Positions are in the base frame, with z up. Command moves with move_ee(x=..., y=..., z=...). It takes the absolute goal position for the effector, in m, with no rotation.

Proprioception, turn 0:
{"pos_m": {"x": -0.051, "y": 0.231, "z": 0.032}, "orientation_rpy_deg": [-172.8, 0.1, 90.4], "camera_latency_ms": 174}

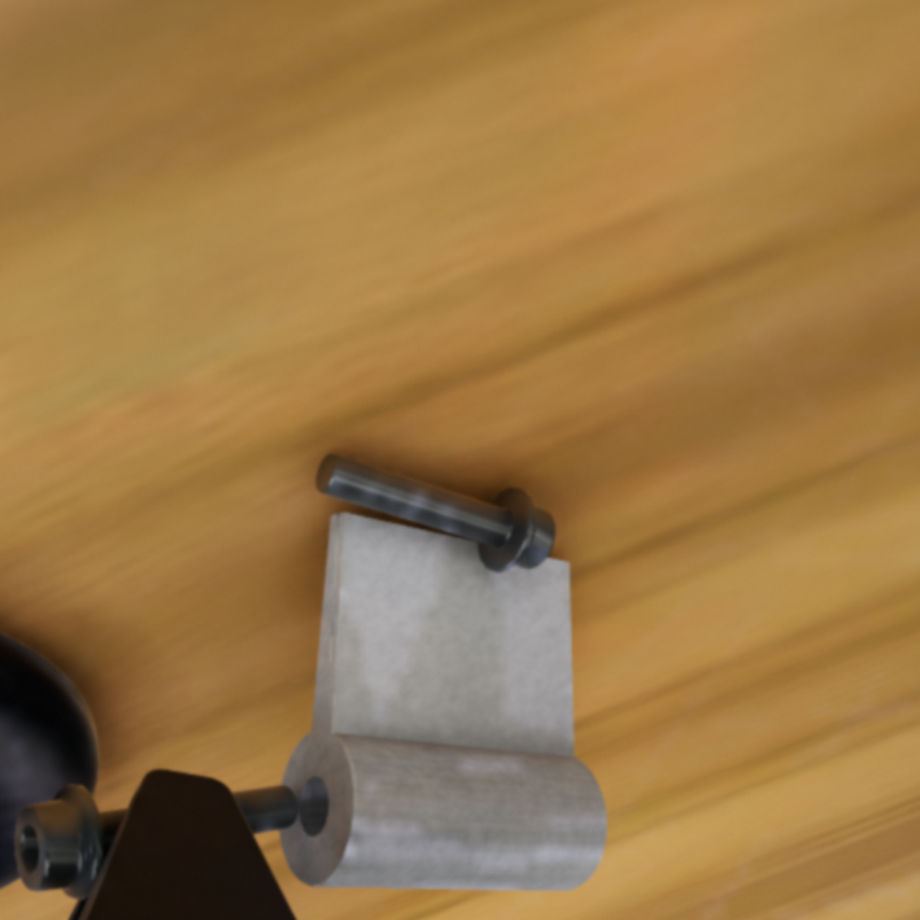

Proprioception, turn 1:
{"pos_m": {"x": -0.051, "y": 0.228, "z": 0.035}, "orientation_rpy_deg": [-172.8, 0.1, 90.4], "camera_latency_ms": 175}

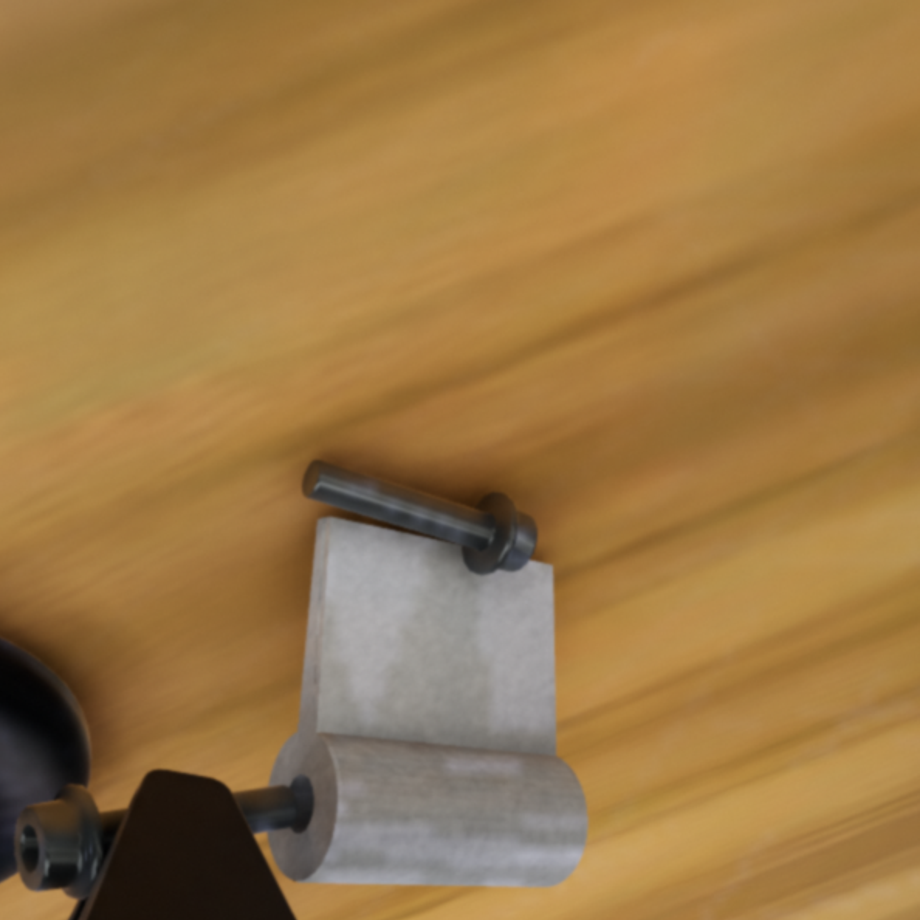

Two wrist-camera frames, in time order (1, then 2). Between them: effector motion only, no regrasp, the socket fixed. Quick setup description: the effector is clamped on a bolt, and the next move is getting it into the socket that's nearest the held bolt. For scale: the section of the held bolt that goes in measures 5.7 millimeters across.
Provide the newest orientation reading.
[-172.8, 0.1, 90.4]
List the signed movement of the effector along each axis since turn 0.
{"x": 0.000, "y": -0.003, "z": 0.003}
